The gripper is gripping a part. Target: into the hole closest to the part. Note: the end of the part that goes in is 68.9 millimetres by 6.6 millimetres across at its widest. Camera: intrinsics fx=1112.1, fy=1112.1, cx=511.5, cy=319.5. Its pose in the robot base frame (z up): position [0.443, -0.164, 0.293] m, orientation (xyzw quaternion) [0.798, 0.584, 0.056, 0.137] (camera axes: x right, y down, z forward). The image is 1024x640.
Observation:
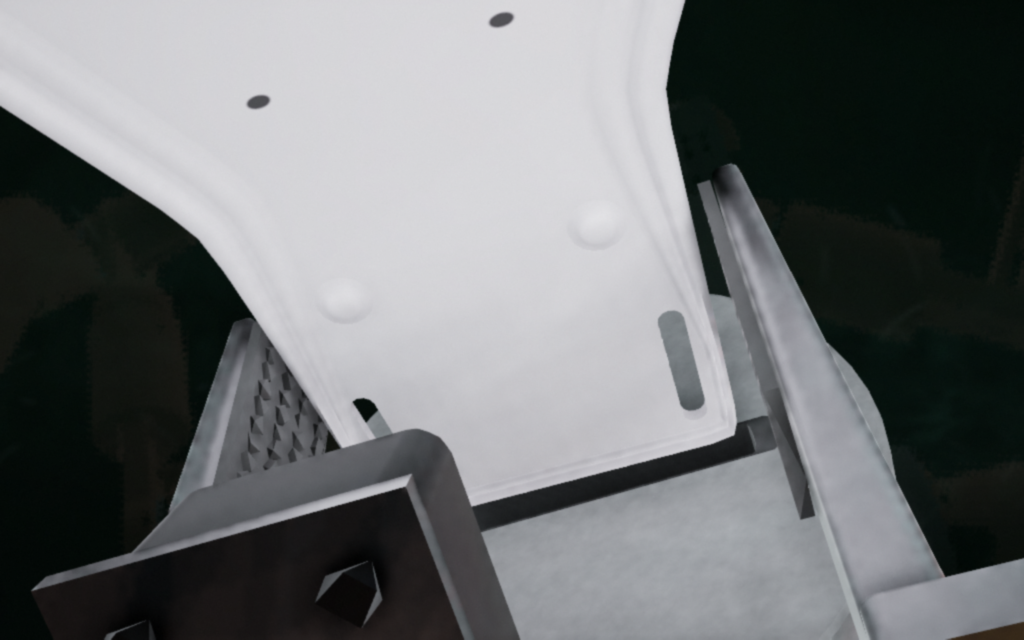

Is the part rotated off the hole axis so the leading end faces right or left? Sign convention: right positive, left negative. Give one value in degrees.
-0.4
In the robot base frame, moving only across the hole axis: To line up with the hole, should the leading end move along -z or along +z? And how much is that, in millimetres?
-z, 2.2 mm
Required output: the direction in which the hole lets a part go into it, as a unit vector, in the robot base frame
[0.93, 0.01, -0.38]
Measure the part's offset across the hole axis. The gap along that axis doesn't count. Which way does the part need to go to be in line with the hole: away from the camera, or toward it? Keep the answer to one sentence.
It needs to go away from the camera.
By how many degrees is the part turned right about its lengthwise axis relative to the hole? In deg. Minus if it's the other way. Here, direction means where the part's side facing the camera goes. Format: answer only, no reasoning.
-1.5
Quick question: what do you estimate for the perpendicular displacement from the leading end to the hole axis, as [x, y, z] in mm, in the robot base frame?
[-0.9, 0.0, -2.2]
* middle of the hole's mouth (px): (571, 488)
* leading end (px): (561, 472)
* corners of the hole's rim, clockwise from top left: (399, 522), (748, 421), (758, 451), (398, 553)
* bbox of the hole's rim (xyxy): [398, 421, 758, 553]
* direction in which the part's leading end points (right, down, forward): [0.32, 0.74, 0.59]
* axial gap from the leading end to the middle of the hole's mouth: 7.2 mm
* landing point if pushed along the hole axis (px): (573, 497)
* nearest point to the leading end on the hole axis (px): (560, 463)
